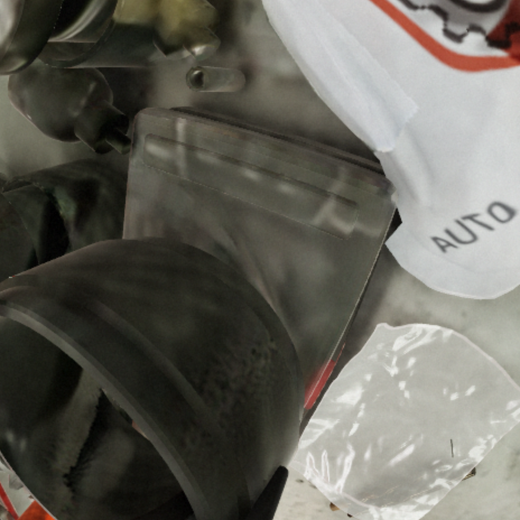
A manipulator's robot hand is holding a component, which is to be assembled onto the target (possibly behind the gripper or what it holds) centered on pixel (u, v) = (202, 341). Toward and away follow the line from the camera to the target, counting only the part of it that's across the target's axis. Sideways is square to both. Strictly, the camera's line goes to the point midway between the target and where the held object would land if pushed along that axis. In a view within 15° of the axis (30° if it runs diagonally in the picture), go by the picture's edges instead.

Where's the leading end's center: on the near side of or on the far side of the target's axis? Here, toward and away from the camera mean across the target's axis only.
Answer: near side
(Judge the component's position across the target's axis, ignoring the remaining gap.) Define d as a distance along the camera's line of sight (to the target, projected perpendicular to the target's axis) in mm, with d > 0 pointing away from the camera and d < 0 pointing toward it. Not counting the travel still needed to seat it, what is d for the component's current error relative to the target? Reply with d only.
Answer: -16.1
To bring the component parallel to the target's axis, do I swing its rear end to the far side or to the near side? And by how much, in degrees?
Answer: 3 degrees to the far side
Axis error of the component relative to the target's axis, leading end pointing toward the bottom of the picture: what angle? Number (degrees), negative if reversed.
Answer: +1
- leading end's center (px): (170, 370)
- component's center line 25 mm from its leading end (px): (133, 403)
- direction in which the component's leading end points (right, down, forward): [0.58, -0.31, 0.76]
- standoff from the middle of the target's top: 4.11 cm
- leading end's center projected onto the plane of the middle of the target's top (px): (218, 324)
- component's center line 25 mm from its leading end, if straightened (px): (133, 405)
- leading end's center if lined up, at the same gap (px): (155, 385)
